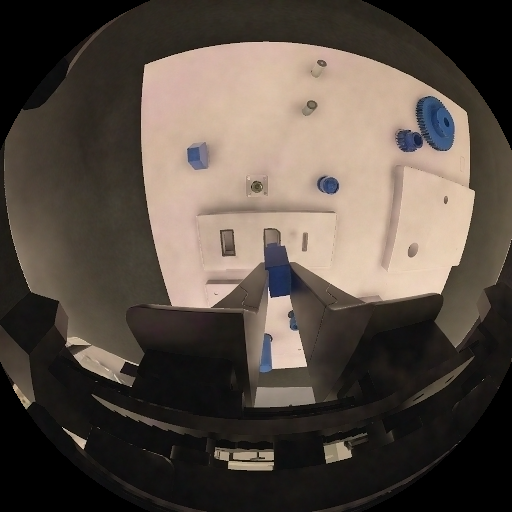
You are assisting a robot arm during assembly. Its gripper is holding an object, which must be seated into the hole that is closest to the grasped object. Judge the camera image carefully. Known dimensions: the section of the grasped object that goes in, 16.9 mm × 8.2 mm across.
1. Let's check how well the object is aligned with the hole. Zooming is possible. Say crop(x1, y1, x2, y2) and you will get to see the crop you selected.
crop(200, 190, 320, 310)
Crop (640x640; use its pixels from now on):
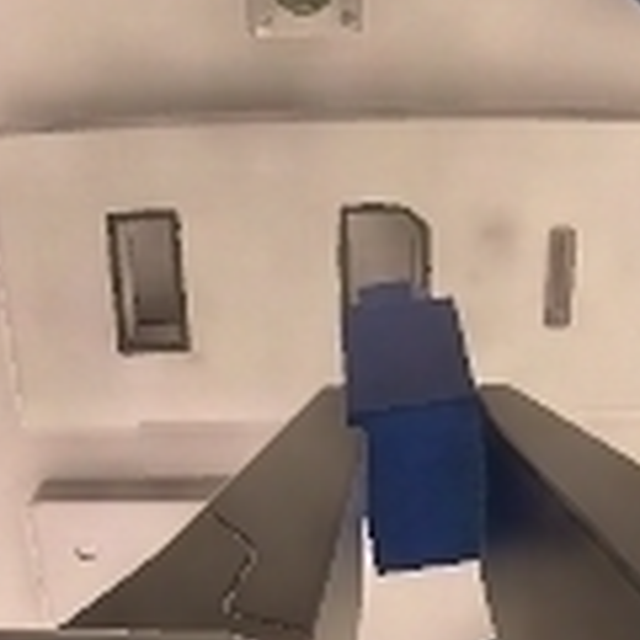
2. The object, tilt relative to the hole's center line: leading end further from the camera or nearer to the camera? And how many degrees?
nearer, 9°
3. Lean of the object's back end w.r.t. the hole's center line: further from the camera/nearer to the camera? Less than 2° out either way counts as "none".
further
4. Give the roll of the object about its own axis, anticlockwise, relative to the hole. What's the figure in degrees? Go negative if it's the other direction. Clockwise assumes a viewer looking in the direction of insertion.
+9
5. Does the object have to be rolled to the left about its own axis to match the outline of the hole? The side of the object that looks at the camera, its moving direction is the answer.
no
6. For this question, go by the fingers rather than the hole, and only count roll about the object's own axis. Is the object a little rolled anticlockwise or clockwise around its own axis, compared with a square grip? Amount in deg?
anticlockwise, 9°
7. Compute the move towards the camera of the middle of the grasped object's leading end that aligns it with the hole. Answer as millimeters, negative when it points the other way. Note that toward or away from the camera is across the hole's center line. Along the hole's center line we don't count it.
-6.1
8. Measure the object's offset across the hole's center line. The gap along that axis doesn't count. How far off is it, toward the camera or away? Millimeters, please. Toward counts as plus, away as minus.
+6.1 mm
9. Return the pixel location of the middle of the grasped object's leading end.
(402, 343)
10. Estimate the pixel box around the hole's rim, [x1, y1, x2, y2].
[348, 214, 420, 334]
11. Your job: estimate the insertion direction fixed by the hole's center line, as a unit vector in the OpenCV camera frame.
[0.02, -0.41, 0.91]
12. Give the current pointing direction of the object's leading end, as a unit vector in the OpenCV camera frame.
[0.00, -0.55, 0.84]
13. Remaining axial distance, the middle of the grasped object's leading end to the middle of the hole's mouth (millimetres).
39.7 mm
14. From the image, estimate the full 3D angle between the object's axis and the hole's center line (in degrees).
9°
